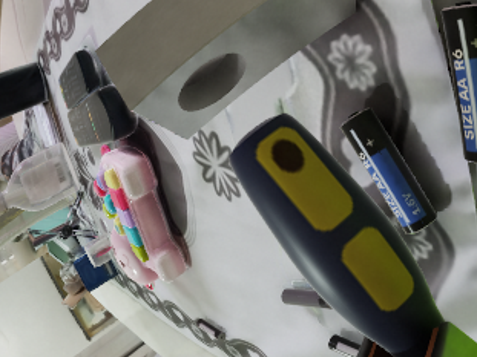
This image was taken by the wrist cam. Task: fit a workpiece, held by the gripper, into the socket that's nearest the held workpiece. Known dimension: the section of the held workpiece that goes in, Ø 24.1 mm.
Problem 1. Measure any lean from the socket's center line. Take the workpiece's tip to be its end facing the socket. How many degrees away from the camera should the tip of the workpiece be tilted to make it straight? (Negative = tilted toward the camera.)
13°

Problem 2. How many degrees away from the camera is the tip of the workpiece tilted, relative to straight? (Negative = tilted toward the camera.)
-13°

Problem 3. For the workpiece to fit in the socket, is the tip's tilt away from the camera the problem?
No

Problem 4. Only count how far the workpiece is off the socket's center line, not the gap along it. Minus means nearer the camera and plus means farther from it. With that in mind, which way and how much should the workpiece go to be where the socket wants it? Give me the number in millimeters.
+6.8 mm
